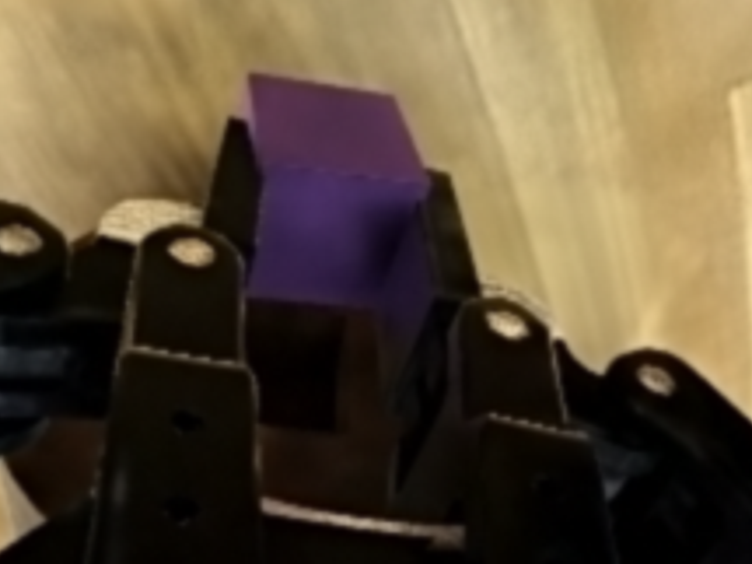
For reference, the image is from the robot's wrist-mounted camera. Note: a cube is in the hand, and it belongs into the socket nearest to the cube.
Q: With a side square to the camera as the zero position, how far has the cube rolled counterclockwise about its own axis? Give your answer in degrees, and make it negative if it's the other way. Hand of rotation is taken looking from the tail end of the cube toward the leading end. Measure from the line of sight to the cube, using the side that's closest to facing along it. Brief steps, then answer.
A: Across its leading end, its midline runs from [220, 241] to [366, 257]
Square to the camera, that would run from [222, 226] to [367, 273]
So it's rolled about 19° counterclockwise
Answer: +19
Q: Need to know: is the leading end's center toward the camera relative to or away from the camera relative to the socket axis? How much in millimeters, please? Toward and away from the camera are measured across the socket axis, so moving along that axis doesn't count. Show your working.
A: Leading end at [294, 250], socket at [267, 362]
Gap along the axis ≈ 14.0 mm
Pushed straight in, it lands at [284, 311]
Its miss has a component of 53.0 px away from the camera
Scale that way ≈ 4.04 px/mm
Offset = 53.0 / 4.04 = 13.1 mm
Answer: away, 13.1 mm
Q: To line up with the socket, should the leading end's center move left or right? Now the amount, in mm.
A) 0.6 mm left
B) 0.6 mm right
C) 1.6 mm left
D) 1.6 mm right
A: C
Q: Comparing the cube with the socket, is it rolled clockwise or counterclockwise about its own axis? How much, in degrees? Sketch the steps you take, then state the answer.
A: Across its leading end, its midline runs from [220, 241] to [366, 257]
Matched to the socket, that would run from [220, 233] to [367, 266]
So it's rolled about 10° counterclockwise
Answer: counterclockwise, 10°
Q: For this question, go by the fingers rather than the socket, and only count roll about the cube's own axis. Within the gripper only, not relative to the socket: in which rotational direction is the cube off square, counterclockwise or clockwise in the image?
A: Counterclockwise
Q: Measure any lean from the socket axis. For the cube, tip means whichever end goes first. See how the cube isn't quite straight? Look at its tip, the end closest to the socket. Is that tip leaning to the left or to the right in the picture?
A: Left
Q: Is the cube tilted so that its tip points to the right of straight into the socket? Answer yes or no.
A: no
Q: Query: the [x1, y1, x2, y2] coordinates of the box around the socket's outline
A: [172, 296, 349, 434]
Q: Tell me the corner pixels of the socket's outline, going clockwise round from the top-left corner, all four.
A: [195, 296], [348, 315], [349, 434], [172, 413]
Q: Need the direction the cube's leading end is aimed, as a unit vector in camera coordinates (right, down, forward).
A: [-0.25, 0.84, 0.48]
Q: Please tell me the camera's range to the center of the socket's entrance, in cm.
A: 14.5 cm
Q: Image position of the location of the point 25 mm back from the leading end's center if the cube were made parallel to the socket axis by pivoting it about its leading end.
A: [315, 122]
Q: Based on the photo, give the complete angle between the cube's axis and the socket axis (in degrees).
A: 7°
